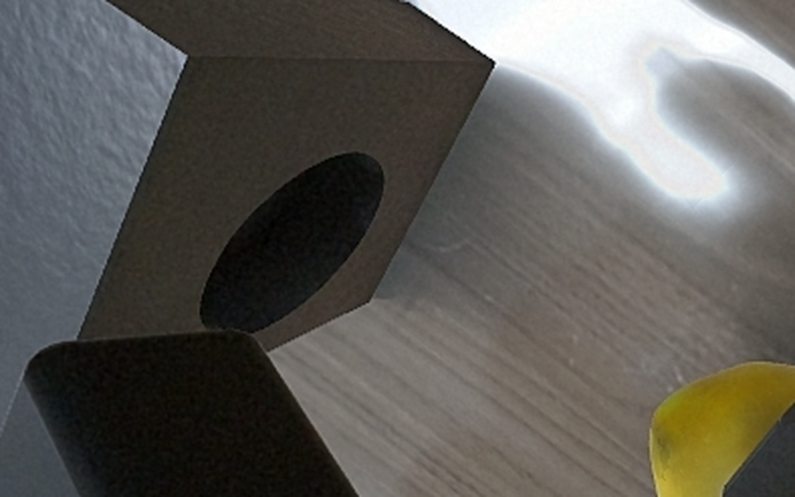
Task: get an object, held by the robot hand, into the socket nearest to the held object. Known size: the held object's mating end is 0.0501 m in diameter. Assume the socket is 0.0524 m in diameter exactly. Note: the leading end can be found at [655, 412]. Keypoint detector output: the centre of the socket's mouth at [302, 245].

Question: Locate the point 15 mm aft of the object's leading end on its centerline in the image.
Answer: [708, 441]
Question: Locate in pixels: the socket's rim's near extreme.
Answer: [249, 215]
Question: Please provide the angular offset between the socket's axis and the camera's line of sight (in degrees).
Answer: 66°
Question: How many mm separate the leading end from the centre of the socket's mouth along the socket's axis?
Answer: 90 mm
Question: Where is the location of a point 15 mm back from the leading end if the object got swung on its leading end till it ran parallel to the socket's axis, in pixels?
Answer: [707, 447]
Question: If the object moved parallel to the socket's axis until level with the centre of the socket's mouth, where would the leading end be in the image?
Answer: [333, 195]
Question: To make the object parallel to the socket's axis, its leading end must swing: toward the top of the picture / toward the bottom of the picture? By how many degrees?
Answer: up, 5°
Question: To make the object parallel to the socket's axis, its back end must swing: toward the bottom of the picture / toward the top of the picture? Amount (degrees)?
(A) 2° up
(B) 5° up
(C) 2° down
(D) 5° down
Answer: D
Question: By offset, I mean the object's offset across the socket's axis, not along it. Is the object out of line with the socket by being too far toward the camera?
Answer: Yes
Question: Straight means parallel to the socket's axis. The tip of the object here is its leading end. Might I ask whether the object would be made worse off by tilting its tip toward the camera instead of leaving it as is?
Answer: Yes
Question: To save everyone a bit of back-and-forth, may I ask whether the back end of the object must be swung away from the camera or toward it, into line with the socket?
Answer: Toward
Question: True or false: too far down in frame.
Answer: False
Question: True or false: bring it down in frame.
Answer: True
